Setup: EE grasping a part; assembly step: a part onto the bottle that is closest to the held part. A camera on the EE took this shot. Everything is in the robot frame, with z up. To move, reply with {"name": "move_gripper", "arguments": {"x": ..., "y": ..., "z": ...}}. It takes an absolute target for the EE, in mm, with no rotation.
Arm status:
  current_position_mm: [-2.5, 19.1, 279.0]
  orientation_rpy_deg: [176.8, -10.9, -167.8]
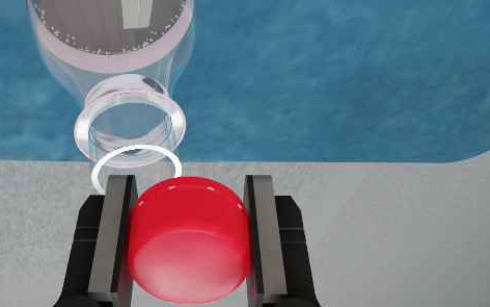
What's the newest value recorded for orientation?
[176.8, -10.9, -167.8]

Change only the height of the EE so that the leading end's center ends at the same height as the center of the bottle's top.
{"name": "move_gripper", "arguments": {"x": -2.5, "y": 19.1, "z": 264.6}}
